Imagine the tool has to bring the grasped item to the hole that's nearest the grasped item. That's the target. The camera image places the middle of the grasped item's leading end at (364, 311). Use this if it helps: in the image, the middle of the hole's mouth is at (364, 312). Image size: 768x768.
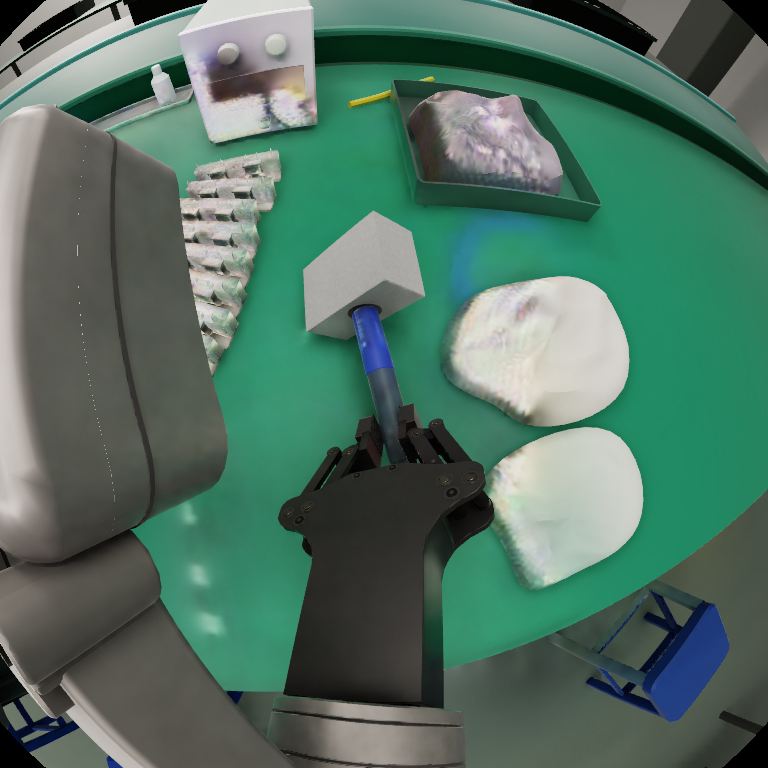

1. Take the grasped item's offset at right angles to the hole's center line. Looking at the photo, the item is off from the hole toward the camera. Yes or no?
Yes

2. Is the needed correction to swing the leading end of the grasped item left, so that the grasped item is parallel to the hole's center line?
no

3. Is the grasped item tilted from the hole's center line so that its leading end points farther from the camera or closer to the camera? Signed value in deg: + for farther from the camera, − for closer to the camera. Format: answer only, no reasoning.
1

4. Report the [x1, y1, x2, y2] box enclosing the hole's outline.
[347, 303, 381, 319]

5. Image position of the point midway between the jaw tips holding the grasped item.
(391, 417)

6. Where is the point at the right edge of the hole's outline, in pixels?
(382, 309)

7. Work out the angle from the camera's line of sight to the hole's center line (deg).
63°

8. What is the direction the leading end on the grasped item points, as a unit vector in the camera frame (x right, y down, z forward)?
[-0.25, -0.93, 0.27]

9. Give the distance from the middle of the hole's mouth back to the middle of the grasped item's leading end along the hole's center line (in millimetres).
1.2 mm

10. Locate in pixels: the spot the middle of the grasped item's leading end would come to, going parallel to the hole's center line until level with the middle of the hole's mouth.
(364, 310)
